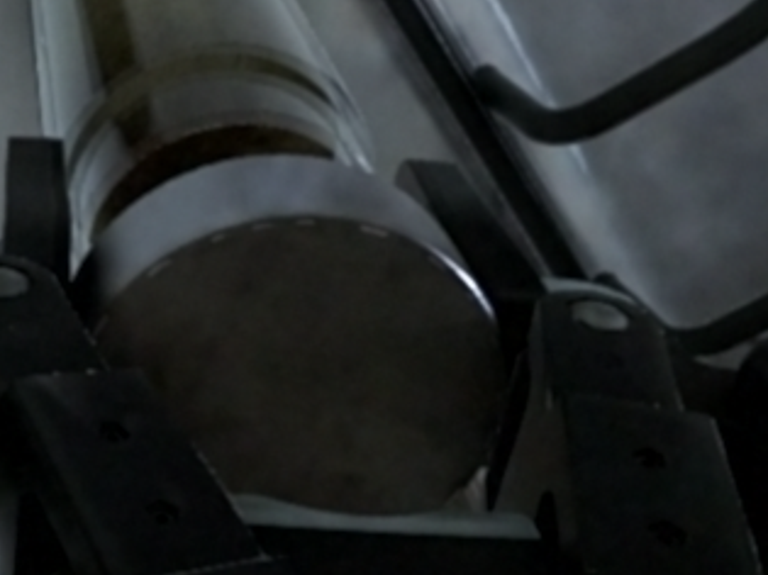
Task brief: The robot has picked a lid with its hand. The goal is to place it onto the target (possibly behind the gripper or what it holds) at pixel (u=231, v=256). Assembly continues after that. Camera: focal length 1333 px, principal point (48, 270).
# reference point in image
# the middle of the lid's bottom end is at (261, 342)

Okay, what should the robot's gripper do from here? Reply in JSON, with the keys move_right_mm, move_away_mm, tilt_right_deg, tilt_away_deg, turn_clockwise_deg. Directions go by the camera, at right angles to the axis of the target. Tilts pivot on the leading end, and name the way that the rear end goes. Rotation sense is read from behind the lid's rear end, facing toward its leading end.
{"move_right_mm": -0.2, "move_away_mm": 1.7, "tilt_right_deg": 0, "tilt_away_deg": 4, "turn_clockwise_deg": 0}
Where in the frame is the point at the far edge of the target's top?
(269, 376)
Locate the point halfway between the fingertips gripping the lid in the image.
(219, 210)
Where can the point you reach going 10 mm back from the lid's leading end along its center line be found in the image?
(277, 393)
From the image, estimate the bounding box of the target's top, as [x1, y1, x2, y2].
[71, 110, 389, 384]
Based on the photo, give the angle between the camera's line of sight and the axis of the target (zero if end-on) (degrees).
33
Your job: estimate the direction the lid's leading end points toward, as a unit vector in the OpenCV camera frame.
[-0.03, -0.47, 0.88]
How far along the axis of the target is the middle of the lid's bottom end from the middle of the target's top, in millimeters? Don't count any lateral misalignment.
20.7 mm
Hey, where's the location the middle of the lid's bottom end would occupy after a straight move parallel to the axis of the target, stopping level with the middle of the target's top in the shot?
(229, 244)
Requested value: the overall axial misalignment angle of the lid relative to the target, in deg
4
